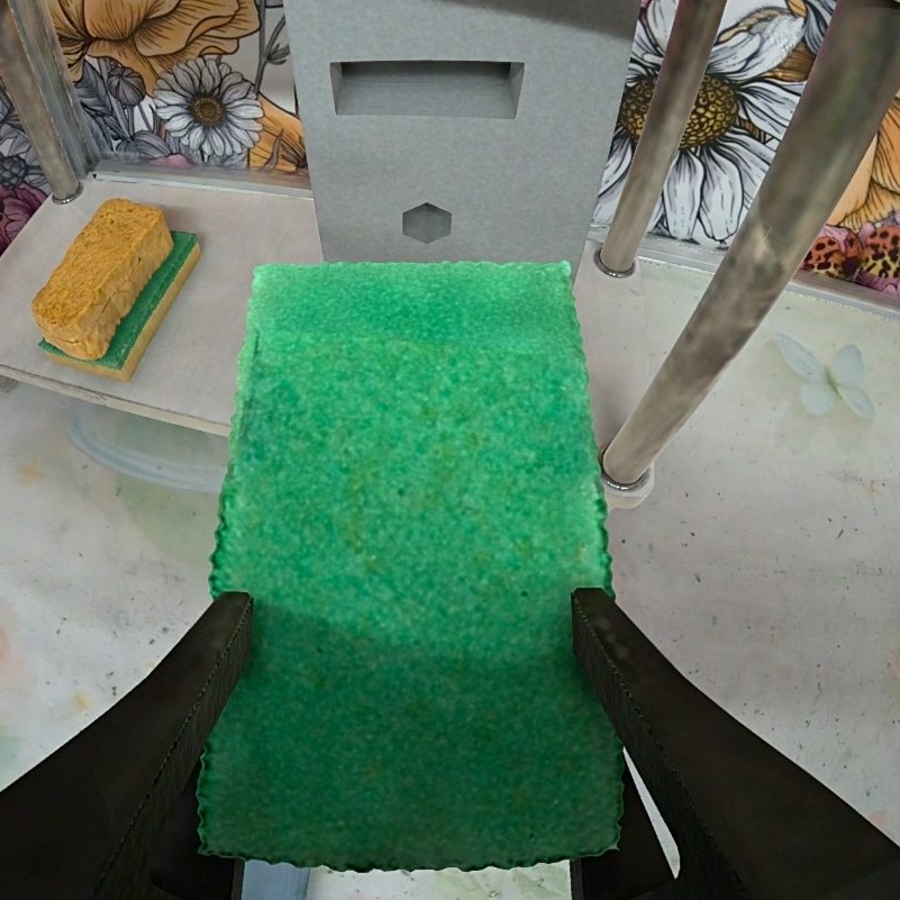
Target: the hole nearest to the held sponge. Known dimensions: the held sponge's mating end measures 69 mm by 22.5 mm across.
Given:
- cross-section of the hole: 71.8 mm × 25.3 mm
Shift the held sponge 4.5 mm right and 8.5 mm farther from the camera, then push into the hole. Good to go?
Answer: Not yet. Tilt the held sponge's tail end 6 degrees closer to the camera, pivoting on its leading end. Then make that move, and guide it straight in.
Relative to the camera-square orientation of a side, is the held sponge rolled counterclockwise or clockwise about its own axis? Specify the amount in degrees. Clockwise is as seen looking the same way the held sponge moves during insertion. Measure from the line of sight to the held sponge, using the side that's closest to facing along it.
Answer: 1 degree counterclockwise
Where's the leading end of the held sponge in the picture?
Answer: (411, 288)
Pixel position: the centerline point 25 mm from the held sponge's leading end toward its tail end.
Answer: (411, 387)
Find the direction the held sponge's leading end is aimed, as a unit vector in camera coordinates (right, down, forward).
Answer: [0.02, -0.85, 0.53]
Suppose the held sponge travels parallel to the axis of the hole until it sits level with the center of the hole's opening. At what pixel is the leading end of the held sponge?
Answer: (414, 70)
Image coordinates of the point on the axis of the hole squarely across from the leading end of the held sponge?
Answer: (430, 312)
